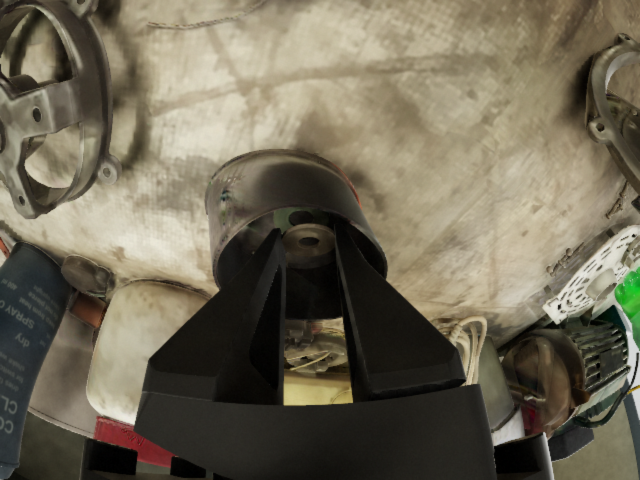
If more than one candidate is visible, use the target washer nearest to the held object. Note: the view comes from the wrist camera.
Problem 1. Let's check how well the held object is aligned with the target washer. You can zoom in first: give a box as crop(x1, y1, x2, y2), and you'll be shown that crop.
crop(270, 150, 400, 280)
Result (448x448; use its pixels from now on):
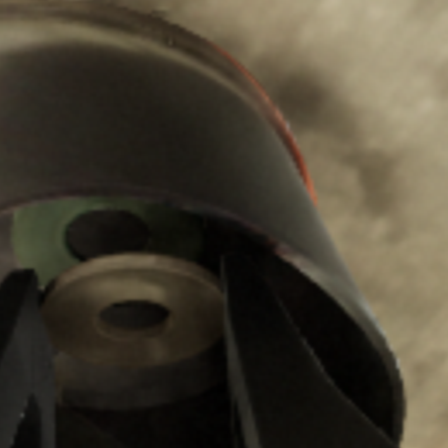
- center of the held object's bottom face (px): (134, 307)
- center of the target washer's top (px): (109, 240)
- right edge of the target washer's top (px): (207, 240)
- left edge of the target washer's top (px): (11, 240)
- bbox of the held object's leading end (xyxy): [37, 251, 229, 355]
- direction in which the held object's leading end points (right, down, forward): [-0.04, -0.85, 0.53]
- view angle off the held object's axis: 58°
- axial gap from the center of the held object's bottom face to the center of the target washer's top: 15 mm
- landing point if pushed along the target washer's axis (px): (133, 226)
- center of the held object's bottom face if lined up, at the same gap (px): (108, 321)

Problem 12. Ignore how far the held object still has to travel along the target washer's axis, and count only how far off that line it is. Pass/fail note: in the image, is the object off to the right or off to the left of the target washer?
Off to the right

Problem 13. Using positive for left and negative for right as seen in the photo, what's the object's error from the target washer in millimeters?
-3 mm

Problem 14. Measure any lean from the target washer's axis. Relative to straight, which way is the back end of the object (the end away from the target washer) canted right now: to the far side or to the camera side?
Far side

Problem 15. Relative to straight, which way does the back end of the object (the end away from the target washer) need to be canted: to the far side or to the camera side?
Camera side

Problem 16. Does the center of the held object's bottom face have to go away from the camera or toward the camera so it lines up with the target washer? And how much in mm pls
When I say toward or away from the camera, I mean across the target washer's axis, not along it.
away, 2 mm

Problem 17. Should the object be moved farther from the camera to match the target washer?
Yes
